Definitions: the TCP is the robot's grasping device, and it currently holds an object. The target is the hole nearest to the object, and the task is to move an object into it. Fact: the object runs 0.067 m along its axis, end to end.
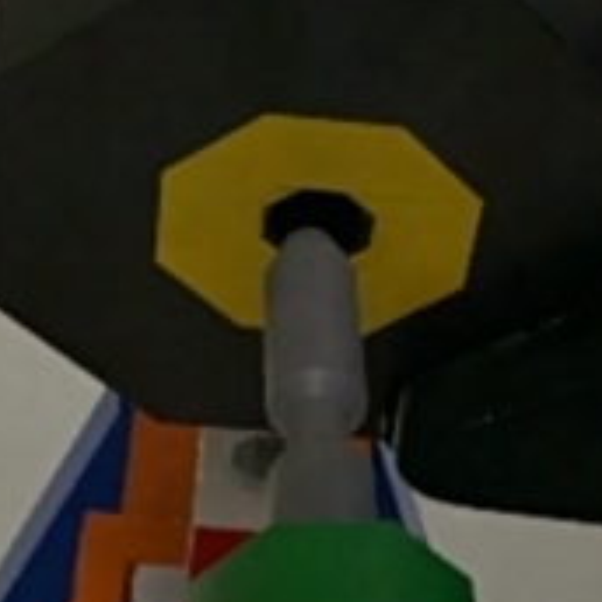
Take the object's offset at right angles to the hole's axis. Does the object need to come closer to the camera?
No.

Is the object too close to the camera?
Yes.

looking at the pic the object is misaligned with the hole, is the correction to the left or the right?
to the right

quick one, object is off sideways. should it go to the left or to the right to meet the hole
to the right

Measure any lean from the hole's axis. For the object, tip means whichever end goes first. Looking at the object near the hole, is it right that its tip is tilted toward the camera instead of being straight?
No

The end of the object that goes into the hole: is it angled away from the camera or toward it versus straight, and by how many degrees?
Away from the camera, 11°

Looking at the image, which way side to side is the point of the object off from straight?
Left

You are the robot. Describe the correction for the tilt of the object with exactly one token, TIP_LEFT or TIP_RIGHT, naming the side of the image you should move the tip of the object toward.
TIP_RIGHT
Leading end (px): (308, 243)
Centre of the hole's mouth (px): (318, 230)
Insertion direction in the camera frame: [-0.05, -0.73, 0.68]
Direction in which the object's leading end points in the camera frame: [-0.12, -0.59, 0.80]
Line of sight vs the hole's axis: 48°
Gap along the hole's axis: 7 mm
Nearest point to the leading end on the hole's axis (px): (315, 308)
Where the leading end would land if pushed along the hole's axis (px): (310, 165)
